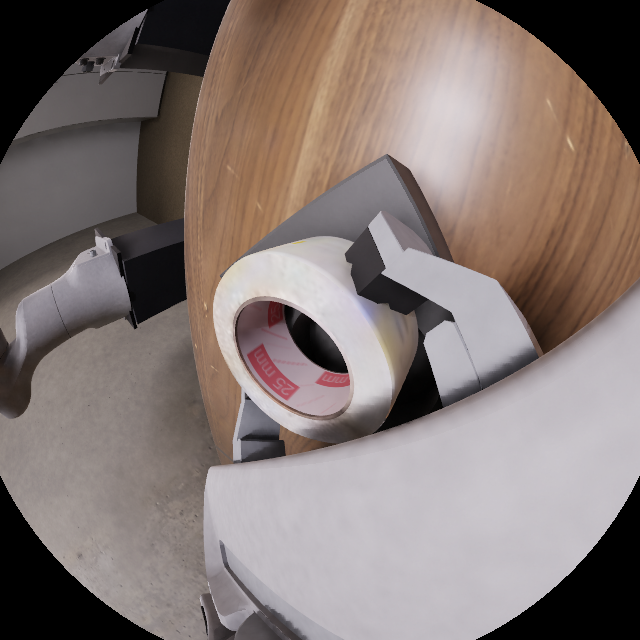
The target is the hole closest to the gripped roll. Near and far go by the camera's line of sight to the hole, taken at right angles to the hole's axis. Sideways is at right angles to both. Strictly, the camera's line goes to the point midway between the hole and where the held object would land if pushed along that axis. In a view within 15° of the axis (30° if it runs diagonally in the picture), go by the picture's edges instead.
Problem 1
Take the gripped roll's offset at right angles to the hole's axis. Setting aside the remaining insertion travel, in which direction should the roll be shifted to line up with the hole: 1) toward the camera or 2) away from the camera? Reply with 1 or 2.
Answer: 2

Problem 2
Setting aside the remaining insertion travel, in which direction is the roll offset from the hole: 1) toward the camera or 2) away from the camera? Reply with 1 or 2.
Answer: 1

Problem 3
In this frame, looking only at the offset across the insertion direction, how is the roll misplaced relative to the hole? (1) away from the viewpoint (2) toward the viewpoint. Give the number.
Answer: 2

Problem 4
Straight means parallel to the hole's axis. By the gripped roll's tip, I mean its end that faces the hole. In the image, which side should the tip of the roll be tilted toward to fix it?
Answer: Left

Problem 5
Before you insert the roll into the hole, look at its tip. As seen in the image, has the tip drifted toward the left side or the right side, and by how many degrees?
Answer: The right side, 1.6 degrees

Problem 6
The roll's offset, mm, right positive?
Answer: -20.4 mm

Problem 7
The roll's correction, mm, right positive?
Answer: 20.4 mm
